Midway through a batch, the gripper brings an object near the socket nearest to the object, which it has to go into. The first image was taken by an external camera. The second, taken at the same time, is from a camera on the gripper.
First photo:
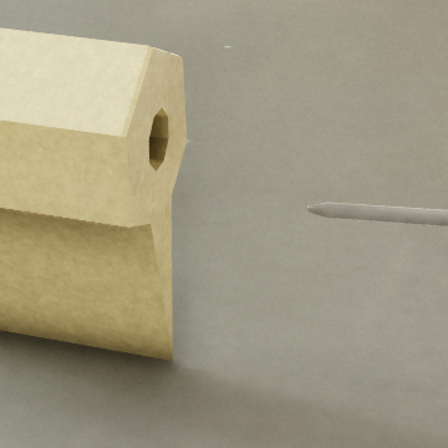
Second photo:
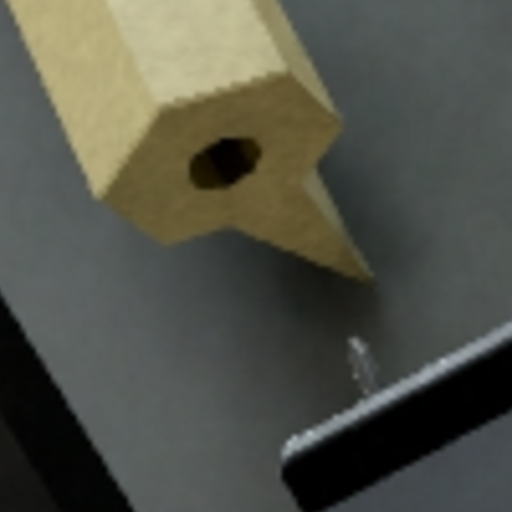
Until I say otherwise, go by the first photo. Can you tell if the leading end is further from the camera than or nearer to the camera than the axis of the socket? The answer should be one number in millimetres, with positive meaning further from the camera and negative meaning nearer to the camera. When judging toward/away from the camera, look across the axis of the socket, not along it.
6
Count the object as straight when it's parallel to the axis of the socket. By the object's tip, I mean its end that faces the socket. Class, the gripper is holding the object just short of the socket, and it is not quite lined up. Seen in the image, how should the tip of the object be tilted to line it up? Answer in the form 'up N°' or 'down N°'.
up 4°
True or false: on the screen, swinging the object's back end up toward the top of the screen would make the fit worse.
True
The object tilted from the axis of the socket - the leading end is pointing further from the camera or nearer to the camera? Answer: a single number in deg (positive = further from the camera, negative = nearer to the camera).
4
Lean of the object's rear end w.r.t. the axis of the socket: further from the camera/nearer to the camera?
nearer
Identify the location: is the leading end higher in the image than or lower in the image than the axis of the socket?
lower
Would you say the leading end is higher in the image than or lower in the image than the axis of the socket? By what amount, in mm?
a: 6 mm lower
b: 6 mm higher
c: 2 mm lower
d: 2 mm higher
a
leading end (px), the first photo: (307, 208)
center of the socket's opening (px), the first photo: (158, 139)
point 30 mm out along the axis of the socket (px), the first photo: (381, 170)
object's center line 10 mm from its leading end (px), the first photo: (380, 213)
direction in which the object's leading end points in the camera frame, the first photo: [-0.96, -0.10, 0.28]
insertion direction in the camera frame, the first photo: [-0.96, -0.17, 0.20]
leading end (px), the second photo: (352, 338)
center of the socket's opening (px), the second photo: (224, 163)
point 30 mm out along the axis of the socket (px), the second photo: (342, 403)
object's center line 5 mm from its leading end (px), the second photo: (369, 376)
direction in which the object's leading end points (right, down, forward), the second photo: [-0.40, -0.74, 0.54]
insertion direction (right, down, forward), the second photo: [-0.44, -0.77, 0.45]
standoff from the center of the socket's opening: 20 mm
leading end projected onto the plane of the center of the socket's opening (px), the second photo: (275, 186)
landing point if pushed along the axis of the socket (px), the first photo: (166, 188)
